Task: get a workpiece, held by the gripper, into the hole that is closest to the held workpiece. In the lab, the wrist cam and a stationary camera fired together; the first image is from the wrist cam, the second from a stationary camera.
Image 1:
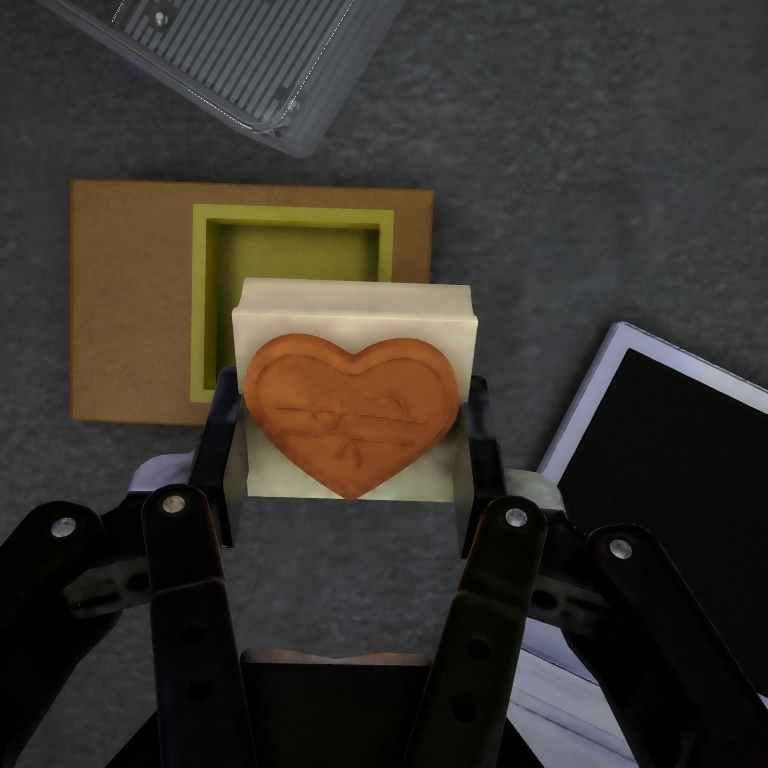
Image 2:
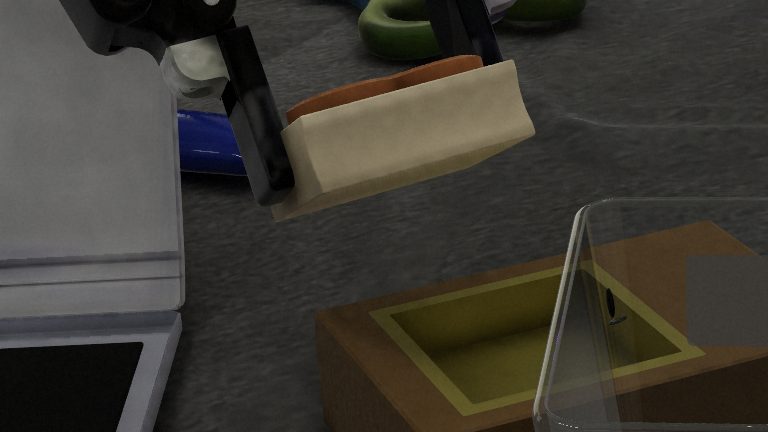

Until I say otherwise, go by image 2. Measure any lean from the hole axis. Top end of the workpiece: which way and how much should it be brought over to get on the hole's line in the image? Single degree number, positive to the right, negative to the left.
13°
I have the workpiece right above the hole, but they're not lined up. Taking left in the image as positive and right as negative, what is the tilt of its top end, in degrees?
13°
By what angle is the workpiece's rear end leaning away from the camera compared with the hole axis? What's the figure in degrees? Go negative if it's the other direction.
+26
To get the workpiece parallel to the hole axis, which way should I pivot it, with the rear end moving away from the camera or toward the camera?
toward
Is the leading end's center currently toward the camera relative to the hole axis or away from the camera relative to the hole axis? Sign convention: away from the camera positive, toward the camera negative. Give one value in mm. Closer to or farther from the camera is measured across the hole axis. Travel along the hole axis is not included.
+7
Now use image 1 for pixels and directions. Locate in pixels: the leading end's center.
(356, 374)
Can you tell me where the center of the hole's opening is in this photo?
(290, 307)
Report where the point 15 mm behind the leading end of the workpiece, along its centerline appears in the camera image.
(353, 409)
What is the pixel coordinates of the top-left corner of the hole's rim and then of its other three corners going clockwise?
(206, 217), (379, 223), (373, 396), (203, 389)
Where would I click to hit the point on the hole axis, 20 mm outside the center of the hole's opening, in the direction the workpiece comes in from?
(277, 306)
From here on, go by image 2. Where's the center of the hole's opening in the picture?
(531, 332)
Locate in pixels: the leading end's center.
(401, 179)
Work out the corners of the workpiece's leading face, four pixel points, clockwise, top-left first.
(274, 222), (323, 193), (536, 133), (469, 167)
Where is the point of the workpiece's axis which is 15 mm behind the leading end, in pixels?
(382, 117)
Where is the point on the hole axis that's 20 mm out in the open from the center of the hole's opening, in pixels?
(527, 255)
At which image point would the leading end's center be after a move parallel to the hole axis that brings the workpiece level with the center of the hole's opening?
(412, 327)
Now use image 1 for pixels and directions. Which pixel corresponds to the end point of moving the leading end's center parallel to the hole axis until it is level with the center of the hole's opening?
(366, 365)
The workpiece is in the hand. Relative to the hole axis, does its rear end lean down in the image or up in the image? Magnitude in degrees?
down, 28 degrees
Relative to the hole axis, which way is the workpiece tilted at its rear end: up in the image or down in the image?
down
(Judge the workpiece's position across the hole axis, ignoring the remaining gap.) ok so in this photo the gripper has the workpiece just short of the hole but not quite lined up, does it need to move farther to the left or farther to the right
farther to the left
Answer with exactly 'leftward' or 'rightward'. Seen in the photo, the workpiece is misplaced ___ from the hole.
rightward
